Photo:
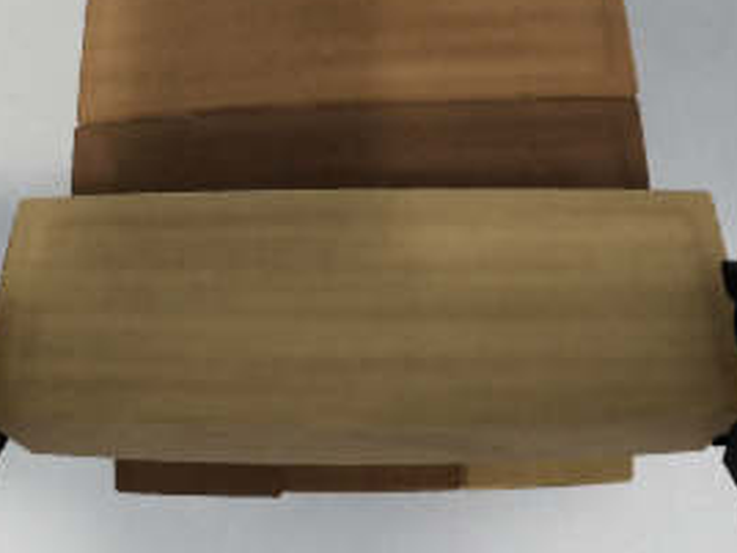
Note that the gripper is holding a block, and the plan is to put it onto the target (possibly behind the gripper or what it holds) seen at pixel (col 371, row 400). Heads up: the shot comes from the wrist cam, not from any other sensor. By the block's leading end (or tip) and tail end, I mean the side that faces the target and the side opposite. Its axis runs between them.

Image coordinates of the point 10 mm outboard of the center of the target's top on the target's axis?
(369, 401)
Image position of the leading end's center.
(365, 356)
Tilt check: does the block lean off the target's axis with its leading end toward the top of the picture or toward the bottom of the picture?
down
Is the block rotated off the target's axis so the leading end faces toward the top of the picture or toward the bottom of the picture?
down
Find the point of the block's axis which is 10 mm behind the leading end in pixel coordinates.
(362, 312)
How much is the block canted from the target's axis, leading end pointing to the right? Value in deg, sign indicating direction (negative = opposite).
-1
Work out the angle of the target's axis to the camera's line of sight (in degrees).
2
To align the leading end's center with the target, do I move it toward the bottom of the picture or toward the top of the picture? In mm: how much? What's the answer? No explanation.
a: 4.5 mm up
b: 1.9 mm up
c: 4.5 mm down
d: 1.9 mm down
c
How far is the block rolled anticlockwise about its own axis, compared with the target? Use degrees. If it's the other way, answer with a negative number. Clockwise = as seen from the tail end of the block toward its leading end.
-1
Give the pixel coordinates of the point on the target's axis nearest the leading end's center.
(366, 403)
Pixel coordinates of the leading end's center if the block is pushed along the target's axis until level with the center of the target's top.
(369, 363)
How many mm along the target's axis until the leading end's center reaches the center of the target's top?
Can't tell exactly from nearly end-on: probably 10 to 21 mm. A side view would settle it.
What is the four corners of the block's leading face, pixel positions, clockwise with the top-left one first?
(62, 261), (671, 255), (706, 452), (28, 455)
